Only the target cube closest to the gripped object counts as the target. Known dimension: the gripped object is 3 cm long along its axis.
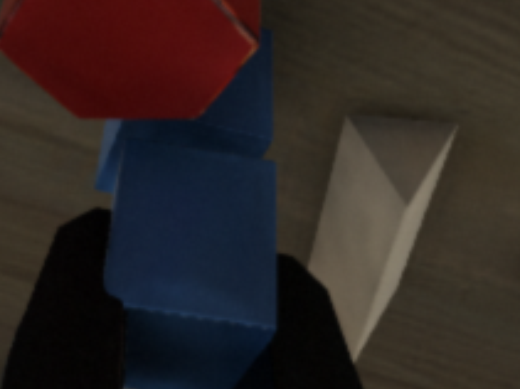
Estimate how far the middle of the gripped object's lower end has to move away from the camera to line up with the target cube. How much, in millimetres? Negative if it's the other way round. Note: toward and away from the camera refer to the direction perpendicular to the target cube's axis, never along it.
+9
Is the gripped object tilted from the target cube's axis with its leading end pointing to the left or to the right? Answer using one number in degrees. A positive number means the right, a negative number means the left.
0
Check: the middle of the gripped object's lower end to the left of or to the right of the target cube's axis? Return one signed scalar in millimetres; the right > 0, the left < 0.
+2
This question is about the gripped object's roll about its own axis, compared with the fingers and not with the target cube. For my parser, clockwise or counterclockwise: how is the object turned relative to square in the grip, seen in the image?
counterclockwise
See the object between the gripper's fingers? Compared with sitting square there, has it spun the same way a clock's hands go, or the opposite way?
It has spun the opposite way to a clock's hands, by 7°.
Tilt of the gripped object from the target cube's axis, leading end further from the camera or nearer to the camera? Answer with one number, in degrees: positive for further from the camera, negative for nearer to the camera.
0
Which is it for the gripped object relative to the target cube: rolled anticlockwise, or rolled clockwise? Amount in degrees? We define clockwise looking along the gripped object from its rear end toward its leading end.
anticlockwise, 7°
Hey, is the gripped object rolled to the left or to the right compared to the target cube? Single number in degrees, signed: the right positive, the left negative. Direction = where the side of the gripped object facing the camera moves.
-7
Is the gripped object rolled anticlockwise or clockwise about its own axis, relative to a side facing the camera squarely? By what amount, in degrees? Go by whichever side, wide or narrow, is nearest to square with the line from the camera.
clockwise, 7°
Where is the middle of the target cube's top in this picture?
[179, 166]
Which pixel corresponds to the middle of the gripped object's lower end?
[188, 192]
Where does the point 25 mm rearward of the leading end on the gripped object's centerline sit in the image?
[177, 328]
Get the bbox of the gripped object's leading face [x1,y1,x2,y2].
[107, 134, 277, 243]
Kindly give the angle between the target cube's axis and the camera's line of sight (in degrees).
56°
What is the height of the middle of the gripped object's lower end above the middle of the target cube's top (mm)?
11 mm
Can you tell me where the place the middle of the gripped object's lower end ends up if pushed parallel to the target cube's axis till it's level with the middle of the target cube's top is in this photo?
[192, 140]
